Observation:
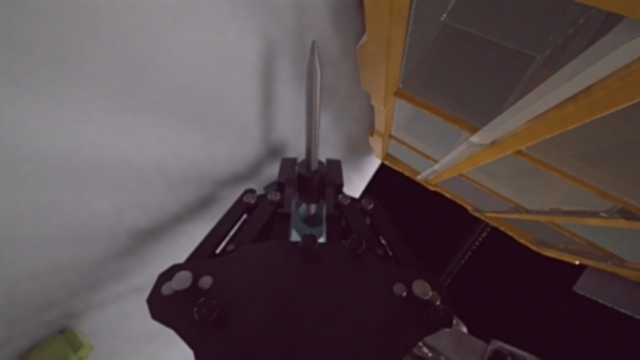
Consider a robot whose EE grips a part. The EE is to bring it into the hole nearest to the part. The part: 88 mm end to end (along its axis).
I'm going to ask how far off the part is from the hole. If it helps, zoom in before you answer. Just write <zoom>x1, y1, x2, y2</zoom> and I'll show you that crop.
<zoom>220, 110, 360, 250</zoom>
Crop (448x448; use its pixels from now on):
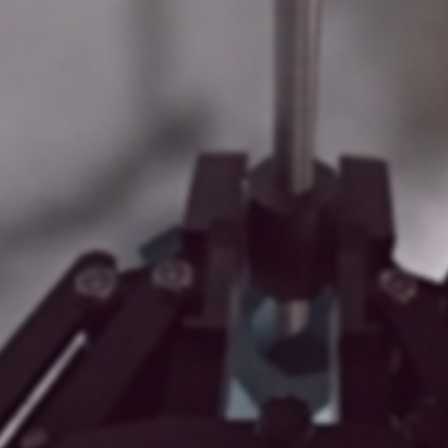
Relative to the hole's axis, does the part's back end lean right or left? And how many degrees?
0°
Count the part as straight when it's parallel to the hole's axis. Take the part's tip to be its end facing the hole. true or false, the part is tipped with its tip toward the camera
true
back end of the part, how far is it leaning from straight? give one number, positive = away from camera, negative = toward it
+18°
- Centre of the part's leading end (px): [289, 328]
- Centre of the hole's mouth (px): [302, 328]
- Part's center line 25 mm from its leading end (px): [291, 229]
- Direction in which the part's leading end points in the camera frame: [-0.04, 0.73, 0.68]
